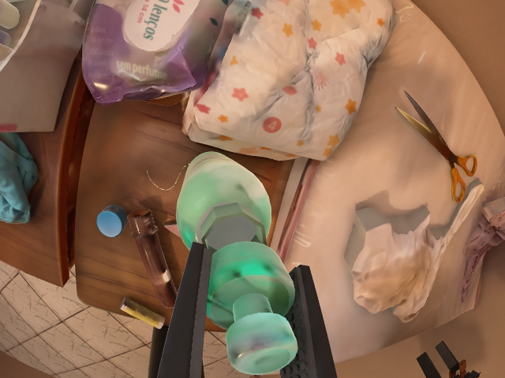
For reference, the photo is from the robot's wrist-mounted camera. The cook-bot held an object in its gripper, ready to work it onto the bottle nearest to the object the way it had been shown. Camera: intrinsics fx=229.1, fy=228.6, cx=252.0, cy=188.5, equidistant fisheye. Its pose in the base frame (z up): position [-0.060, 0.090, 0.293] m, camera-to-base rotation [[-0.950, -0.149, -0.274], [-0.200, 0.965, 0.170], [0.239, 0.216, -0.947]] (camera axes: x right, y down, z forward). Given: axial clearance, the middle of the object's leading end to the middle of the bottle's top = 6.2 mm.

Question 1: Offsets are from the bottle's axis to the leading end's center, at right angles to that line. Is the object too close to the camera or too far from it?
Too far

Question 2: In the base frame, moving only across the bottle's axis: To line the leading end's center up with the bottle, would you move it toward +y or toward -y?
-y

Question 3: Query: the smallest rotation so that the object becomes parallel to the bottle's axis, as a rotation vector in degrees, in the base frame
[2, -4, 0]

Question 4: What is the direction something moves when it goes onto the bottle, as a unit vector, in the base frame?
[0.00, 0.00, -1.00]

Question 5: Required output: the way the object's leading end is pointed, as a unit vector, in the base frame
[-0.06, -0.04, -1.00]

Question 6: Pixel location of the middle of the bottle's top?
(235, 243)

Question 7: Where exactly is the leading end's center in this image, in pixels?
(243, 276)

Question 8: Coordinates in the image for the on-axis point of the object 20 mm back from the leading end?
(251, 309)

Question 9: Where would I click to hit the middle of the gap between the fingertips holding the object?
(246, 273)

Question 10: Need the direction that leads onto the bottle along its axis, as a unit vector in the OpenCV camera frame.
[-0.24, -0.22, 0.95]

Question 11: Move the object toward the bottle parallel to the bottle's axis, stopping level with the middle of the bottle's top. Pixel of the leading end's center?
(240, 268)

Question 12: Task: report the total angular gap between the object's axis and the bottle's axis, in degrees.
4 deg
